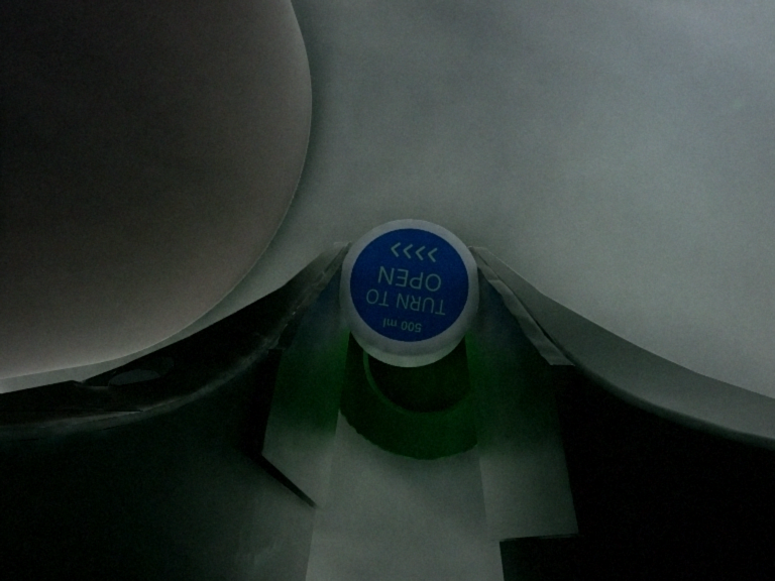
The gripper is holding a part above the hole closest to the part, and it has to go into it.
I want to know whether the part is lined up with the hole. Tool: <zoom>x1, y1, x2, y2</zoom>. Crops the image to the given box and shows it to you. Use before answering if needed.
<zoom>310, 150, 630, 470</zoom>
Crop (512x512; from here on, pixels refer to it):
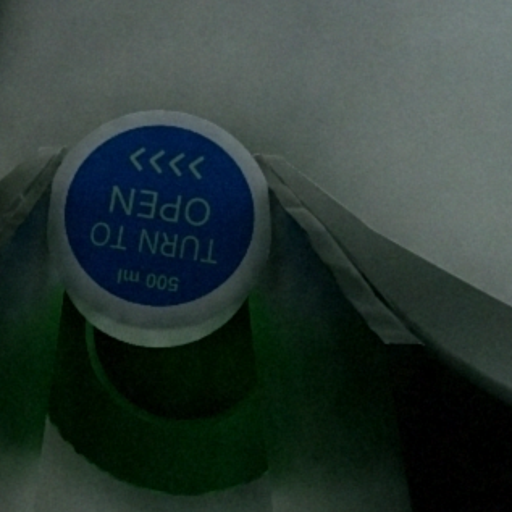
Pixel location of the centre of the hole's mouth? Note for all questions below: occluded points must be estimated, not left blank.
(181, 329)
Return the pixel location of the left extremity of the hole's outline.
(85, 329)
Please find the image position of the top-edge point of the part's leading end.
(156, 150)
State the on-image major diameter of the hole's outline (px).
196
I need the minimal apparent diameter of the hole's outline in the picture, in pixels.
193
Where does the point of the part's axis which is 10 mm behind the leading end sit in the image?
(158, 226)
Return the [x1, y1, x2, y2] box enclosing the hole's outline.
[85, 233, 279, 429]
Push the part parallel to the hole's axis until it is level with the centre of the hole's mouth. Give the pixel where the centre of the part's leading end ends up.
(161, 251)
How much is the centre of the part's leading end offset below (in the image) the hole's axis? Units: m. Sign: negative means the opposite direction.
-0.013
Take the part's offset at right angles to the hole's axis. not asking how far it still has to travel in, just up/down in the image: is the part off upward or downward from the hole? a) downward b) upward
b
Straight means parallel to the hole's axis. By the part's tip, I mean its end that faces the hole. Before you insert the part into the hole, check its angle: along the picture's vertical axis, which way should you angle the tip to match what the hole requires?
Up
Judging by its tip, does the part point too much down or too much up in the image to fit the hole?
down
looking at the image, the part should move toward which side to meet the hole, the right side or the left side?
the right side
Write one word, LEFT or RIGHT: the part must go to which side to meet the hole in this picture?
RIGHT
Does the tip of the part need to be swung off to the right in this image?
Yes.
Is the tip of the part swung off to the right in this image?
No.
